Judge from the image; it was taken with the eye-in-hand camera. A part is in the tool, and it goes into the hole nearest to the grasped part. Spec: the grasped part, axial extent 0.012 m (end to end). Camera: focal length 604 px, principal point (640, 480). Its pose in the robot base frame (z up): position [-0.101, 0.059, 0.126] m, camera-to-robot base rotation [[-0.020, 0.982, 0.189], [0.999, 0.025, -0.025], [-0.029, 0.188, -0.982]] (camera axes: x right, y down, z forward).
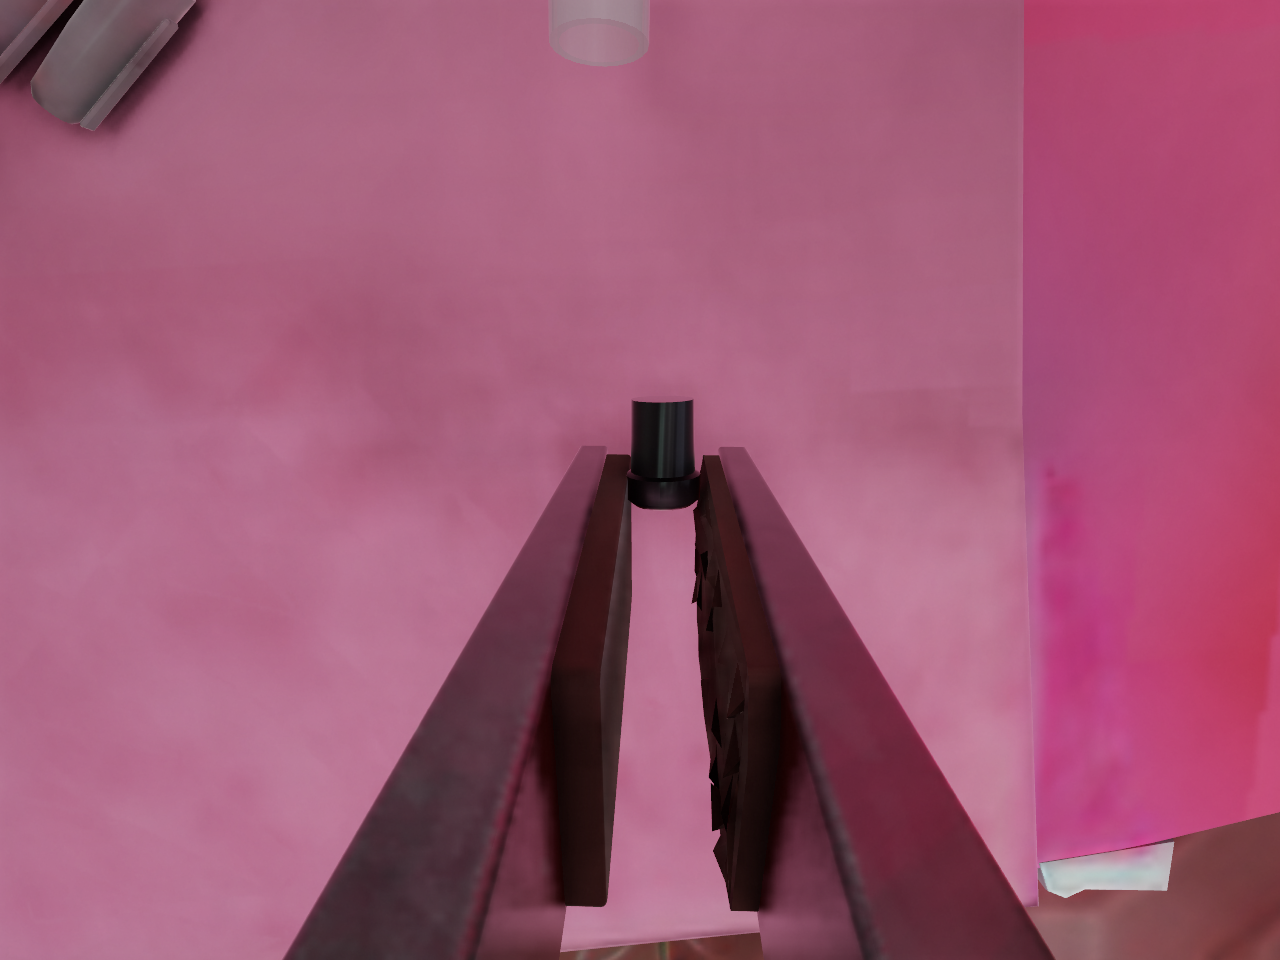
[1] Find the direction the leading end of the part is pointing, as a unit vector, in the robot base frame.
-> [-1.00, -0.03, 0.05]
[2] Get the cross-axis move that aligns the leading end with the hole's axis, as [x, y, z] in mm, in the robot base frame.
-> [0.1, -7.0, 2.2]
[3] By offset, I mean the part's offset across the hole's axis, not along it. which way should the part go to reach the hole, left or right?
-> left
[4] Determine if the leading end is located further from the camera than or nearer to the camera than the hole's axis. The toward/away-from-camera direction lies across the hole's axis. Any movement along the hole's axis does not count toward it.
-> further
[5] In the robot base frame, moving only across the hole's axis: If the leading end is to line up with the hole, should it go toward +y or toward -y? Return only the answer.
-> -y
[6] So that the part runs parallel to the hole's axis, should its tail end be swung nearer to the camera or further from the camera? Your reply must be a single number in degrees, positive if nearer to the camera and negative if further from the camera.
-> 1
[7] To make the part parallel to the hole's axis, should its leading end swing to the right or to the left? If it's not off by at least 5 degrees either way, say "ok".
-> ok
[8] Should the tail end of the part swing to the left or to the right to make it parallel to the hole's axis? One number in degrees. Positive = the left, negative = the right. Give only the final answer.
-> 2
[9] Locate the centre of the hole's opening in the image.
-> (599, 44)
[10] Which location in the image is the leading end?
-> (662, 398)
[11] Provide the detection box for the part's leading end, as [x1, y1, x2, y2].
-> [630, 395, 694, 402]
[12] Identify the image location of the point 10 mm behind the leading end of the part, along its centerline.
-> (662, 485)
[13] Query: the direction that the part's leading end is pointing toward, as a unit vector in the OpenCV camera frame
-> [-0.02, -0.97, -0.24]
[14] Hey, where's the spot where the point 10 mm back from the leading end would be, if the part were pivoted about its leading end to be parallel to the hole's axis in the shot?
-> (659, 486)
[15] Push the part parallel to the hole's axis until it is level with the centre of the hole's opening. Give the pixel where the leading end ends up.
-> (671, 55)
